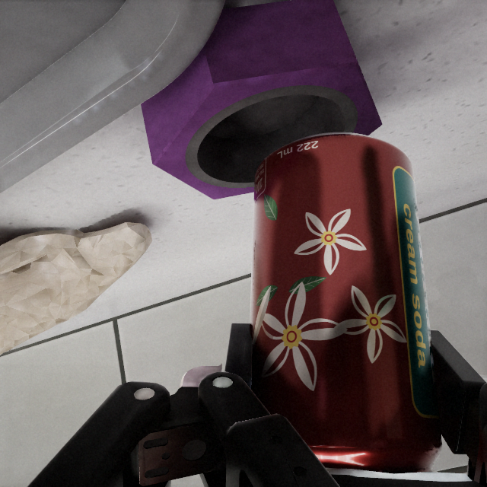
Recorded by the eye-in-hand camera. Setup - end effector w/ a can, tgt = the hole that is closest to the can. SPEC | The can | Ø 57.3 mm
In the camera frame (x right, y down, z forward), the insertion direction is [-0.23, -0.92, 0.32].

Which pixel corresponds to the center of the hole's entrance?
(271, 144)

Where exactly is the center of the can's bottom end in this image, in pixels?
(331, 166)

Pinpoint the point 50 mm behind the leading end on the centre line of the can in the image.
(335, 296)

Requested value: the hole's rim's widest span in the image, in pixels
154 px

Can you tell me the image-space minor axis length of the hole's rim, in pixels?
78 px

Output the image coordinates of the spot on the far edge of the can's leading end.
(335, 195)

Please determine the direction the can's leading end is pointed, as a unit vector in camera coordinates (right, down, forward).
[0.04, -0.93, 0.36]

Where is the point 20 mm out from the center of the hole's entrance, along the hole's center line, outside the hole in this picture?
(285, 190)

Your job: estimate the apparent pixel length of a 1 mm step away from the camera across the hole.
1.3

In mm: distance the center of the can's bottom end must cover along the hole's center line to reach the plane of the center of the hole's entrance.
16.0 mm

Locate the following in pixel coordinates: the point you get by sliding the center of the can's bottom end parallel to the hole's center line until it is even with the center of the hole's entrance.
(319, 131)

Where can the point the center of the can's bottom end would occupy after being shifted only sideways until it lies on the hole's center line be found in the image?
(282, 180)

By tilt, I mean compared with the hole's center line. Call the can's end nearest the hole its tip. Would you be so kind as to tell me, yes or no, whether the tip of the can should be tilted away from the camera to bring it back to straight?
No

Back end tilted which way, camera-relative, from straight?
Toward the camera.

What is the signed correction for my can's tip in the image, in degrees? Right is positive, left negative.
-15°
